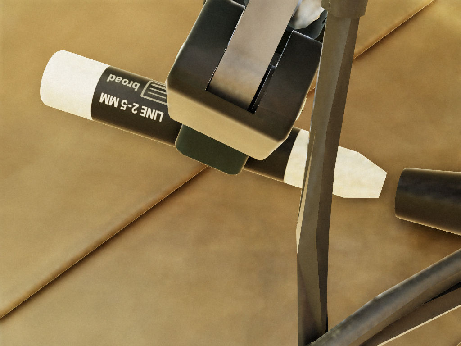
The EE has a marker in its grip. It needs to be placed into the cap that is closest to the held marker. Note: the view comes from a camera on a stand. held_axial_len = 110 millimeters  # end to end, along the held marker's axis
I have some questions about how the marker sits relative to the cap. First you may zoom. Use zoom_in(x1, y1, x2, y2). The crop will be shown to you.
zoom_in(280, 120, 450, 290)
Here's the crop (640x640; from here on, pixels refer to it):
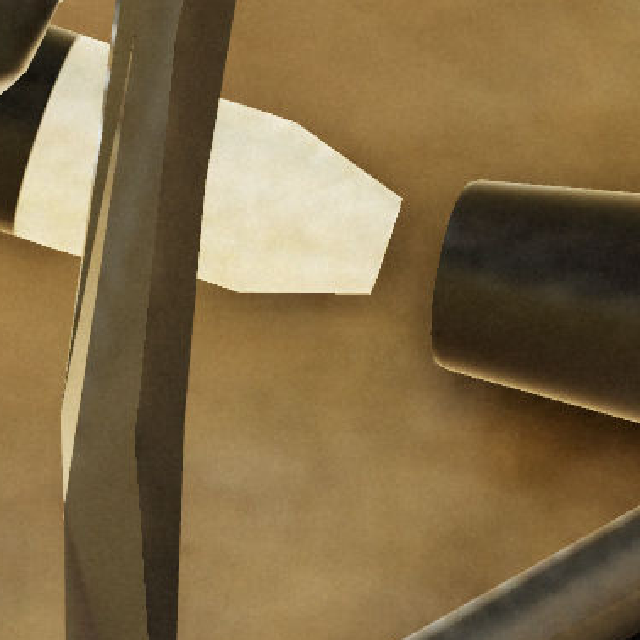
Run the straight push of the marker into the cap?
Not yet. Tilt the marker's back end 8 degrees toward the bottom of the picture and 11 degrees away from the viewer, pivoting on its leading end. Move the marker 1.2 mm toward the bottom of the picture and 1.7 mm away from the viewer. Then push it straight in.
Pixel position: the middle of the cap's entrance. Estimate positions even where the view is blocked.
(458, 273)
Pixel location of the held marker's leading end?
(386, 246)
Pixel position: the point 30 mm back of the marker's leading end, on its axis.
(32, 130)
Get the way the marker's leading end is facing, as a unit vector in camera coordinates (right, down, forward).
[0.94, 0.31, -0.17]
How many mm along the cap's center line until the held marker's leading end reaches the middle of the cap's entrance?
5.8 mm
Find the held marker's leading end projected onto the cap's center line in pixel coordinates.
(388, 261)
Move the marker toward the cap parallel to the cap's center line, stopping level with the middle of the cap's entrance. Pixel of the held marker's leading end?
(457, 258)
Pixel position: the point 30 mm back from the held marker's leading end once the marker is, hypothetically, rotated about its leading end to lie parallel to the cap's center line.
(34, 183)
